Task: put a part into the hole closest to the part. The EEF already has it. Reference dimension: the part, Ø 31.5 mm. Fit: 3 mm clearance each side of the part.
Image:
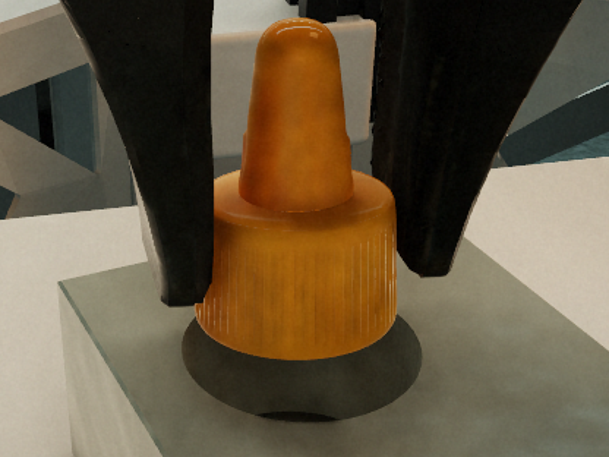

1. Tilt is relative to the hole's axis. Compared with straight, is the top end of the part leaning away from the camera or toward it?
Away
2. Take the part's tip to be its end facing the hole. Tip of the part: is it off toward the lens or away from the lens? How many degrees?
Toward the lens, 6°
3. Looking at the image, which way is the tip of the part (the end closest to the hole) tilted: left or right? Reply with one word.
right
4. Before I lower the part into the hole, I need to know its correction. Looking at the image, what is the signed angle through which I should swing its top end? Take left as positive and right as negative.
-2°
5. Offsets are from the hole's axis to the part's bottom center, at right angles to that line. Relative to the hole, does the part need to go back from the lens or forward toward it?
Forward toward the lens, 3 mm.
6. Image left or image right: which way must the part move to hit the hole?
Image right
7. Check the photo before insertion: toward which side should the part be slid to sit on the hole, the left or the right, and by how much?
The right, 1 mm
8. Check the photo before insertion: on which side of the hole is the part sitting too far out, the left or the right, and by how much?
The left, 1 mm
